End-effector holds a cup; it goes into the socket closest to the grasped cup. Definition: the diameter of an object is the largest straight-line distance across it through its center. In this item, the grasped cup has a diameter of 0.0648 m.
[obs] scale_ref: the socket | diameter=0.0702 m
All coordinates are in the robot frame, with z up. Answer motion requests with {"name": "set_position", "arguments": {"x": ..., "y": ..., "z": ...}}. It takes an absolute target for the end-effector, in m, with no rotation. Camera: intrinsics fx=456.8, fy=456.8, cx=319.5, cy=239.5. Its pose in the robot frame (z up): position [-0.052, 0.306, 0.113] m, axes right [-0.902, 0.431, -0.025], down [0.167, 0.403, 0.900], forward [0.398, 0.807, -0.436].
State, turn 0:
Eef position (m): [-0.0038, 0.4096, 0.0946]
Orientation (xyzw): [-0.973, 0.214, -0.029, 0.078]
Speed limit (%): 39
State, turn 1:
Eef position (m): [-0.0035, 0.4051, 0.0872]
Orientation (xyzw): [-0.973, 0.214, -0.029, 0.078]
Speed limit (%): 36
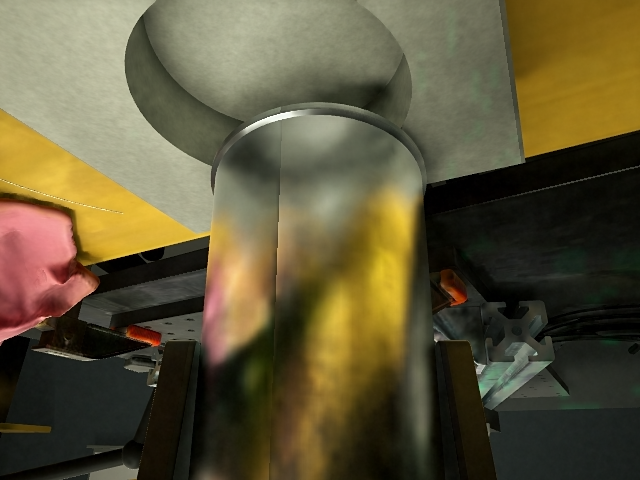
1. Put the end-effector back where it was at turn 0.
{"name": "set_position", "arguments": {"x": -0.0038, "y": 0.4096, "z": 0.0946}}

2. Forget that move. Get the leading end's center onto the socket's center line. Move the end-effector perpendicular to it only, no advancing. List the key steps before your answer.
Now at [-0.0035, 0.4051, 0.0872]
Move by [-0.0021, -0.0322, 0.0000]
x: -0.0035 - 0.0021 = -0.0056
y: 0.4051 - 0.0322 = 0.3729
z: 0.0872 + 0.0000 = 0.0872
Answer: {"name": "set_position", "arguments": {"x": -0.0056, "y": 0.3729, "z": 0.0872}}

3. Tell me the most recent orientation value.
[-0.973, 0.214, -0.029, 0.078]

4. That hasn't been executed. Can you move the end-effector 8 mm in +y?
{"name": "set_position", "arguments": {"x": -0.0035, "y": 0.4131, "z": 0.0872}}
